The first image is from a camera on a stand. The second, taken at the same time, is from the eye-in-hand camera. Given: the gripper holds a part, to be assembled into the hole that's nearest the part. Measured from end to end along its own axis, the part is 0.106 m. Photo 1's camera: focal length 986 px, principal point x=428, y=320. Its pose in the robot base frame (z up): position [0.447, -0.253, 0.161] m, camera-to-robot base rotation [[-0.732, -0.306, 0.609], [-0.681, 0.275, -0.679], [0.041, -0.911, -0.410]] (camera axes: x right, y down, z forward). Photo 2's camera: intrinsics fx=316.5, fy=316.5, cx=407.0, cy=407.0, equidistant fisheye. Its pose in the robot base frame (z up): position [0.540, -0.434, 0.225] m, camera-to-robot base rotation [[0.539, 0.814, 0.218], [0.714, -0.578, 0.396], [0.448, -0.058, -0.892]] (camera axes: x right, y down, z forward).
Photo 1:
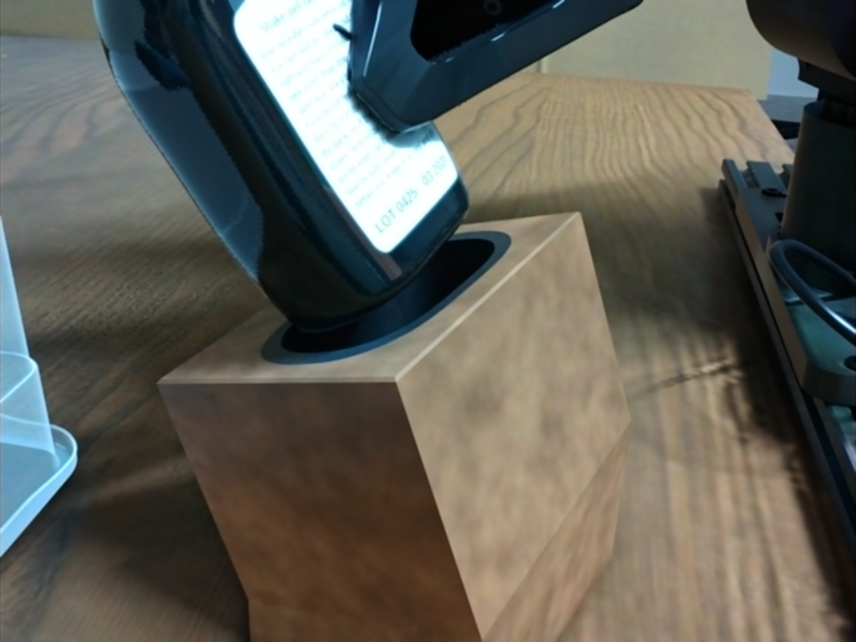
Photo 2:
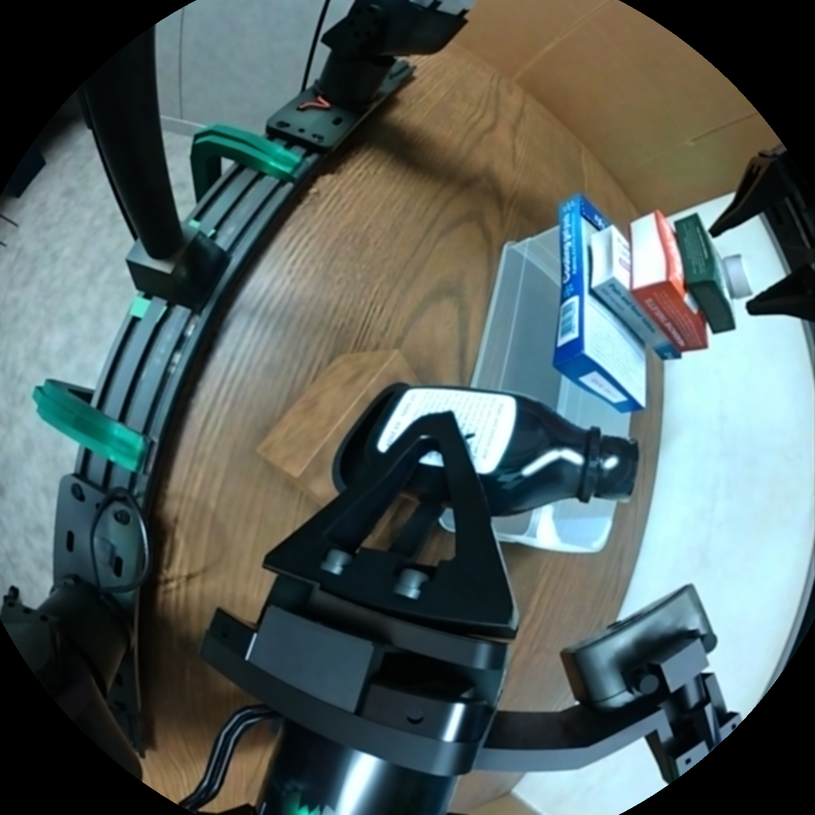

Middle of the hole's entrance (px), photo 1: x=392, y=290
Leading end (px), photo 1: x=391, y=268
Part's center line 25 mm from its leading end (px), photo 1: x=324, y=165
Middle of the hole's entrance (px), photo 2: x=383, y=443
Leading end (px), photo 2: x=390, y=433
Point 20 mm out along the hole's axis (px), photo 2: x=412, y=449
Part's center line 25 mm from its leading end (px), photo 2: x=438, y=441
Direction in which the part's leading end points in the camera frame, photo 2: [-0.85, -0.10, 0.51]
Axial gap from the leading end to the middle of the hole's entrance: 6 mm
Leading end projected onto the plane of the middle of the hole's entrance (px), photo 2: x=382, y=432
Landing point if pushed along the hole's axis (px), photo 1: x=400, y=296

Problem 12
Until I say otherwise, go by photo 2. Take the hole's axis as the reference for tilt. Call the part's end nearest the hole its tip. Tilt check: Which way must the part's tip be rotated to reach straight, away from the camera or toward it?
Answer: The tip must be rotated 15° away from the camera.

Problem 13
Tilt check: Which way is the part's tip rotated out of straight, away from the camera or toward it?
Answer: The tip is rotated 15° toward the camera.

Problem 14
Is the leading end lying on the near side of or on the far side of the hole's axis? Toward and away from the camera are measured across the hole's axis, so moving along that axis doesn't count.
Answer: Near side

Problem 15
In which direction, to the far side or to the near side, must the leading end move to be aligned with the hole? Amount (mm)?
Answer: 2 mm to the far side
